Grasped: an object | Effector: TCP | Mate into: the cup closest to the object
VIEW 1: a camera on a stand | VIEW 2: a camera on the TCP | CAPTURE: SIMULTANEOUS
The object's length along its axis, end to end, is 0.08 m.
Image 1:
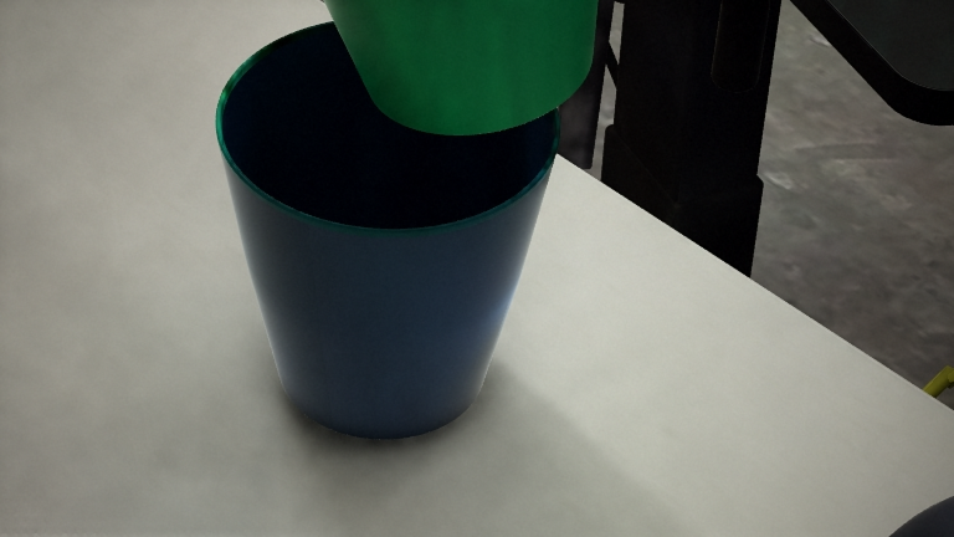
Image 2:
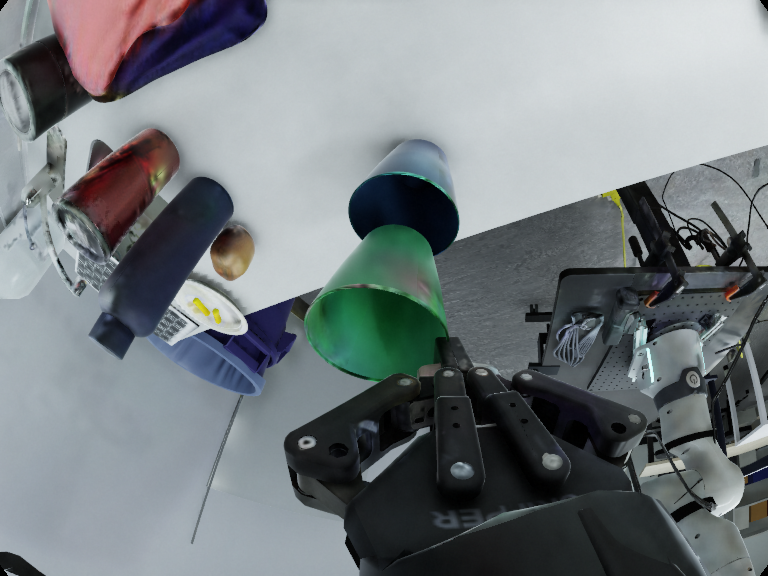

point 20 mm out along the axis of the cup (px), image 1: [390, 48]
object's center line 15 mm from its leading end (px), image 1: [469, 10]
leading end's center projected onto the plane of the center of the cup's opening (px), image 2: [400, 241]
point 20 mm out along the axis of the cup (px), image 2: [397, 240]
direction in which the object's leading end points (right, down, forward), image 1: [0.15, 0.75, 0.64]
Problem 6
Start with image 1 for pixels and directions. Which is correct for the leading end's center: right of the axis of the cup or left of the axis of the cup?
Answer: right
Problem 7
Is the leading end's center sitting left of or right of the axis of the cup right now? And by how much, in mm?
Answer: right, 20.2 mm
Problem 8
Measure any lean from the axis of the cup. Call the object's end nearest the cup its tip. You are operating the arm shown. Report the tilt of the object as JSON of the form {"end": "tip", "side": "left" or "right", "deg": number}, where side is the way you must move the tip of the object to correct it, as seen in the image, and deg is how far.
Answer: {"end": "tip", "side": "left", "deg": 11}
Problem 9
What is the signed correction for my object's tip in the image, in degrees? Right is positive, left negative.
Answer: -11°
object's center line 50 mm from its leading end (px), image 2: [385, 304]
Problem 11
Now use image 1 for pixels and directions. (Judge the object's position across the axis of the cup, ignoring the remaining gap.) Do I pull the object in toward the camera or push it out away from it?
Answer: Pull it in toward the camera, 2.2 mm.
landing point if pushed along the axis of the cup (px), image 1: [476, 116]
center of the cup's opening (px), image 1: [388, 118]
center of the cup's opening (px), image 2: [402, 221]
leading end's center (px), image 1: [479, 64]
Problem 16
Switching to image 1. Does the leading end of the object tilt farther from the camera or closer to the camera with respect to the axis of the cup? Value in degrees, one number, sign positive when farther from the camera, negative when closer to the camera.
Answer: -1
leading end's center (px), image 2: [396, 255]
